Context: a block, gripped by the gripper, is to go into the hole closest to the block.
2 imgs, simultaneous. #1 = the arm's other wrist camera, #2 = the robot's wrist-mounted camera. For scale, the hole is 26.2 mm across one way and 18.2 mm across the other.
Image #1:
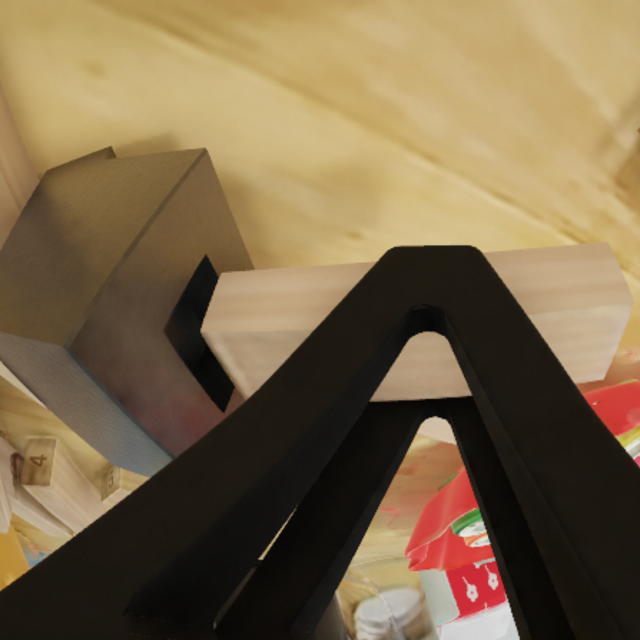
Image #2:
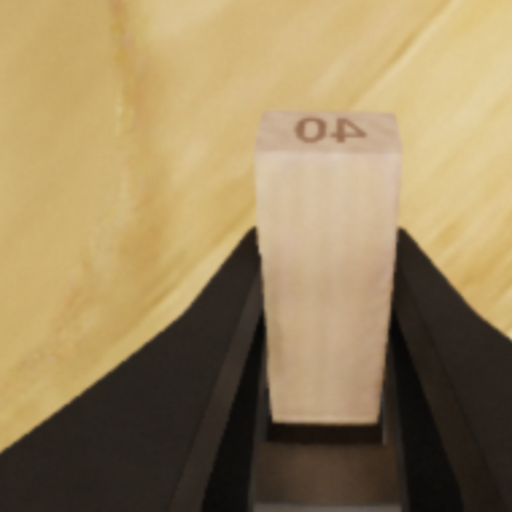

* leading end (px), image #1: (231,339)
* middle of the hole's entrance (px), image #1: (213,338)
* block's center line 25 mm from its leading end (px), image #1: (368,335)
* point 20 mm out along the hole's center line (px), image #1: (315,346)
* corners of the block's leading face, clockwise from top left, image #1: (220,271), (257,345), (244,401), (198,332)
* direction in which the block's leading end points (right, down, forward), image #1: [-0.99, 0.09, 0.13]
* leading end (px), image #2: (325,400)
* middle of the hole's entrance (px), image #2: (324,409)
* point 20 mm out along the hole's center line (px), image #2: (324,360)
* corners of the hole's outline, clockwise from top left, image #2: (267,373), (384,375), (387,444), (260,442)
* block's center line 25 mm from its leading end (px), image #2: (326,322)
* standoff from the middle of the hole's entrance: 3.8 mm
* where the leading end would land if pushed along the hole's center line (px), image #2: (325,408)
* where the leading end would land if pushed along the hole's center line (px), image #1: (214,338)
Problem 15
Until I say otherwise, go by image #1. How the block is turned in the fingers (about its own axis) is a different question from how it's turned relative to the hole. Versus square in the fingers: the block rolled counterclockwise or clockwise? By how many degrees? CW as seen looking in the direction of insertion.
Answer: clockwise, 1°
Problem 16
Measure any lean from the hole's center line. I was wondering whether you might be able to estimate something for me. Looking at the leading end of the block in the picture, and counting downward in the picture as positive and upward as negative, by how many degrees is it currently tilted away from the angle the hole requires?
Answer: +5°
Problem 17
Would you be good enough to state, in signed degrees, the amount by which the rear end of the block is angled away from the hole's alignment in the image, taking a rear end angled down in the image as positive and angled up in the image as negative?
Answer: -5°
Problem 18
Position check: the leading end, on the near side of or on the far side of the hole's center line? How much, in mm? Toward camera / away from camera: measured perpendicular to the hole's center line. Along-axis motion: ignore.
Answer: far side, 0.2 mm
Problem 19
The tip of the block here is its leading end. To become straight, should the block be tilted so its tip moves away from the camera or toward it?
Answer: It should be tilted so its tip moves away from the camera.
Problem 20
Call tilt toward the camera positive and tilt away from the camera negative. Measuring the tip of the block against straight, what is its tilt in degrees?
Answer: +4°
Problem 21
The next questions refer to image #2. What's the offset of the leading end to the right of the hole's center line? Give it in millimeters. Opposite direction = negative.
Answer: 0.1
